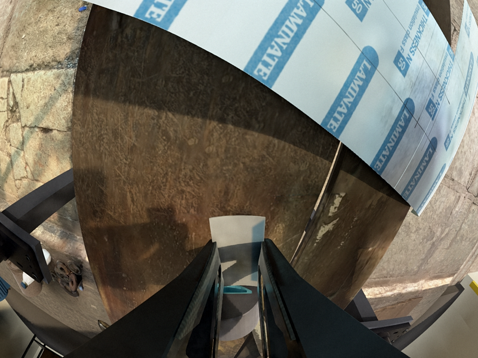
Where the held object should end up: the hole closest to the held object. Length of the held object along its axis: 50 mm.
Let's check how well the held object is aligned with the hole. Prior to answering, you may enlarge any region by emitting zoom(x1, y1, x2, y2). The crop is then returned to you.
zoom(140, 140, 300, 300)
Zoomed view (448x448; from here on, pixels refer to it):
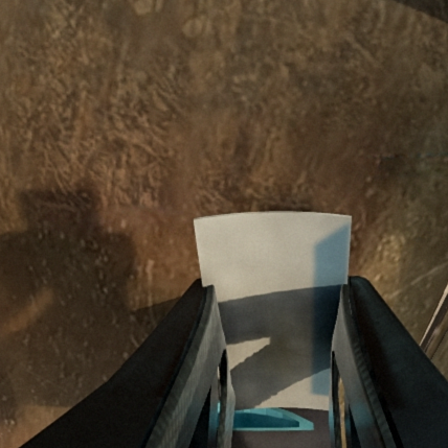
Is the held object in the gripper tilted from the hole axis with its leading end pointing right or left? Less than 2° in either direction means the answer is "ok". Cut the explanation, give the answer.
ok
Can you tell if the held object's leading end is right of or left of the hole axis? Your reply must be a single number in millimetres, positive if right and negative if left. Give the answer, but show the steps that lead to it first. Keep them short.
Leading end at [279, 409], hole at [231, 414]
Gap along the axis ≈ 4.6 mm
Pushed straight in, it lands at [280, 423]
Its miss has a component of 47.8 px right
Scale that way ≈ 4.89 px/mm
Offset = 47.8 / 4.89 = 9.8 mm
Answer: 9.8
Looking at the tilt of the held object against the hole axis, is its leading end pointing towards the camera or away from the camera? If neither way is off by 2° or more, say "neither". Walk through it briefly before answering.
If it were straight, the held object would be seen about 40° from end-on
It's seen about 33° from end-on
Its back end leans 40 - 33 = 7° towards the camera, so its leading end points away from the camera
Answer: away
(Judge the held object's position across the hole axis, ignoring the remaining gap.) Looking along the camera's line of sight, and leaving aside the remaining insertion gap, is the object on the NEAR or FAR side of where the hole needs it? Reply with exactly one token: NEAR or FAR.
NEAR
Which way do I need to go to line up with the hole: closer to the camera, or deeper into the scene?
Deeper into the scene.
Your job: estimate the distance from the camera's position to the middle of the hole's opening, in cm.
12.8 cm
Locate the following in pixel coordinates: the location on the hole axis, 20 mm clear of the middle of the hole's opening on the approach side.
[223, 348]
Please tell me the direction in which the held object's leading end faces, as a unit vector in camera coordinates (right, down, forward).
[0.02, 0.89, 0.46]
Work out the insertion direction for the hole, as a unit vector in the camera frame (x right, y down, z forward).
[0.03, 0.93, 0.36]
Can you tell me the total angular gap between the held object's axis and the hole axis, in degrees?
6
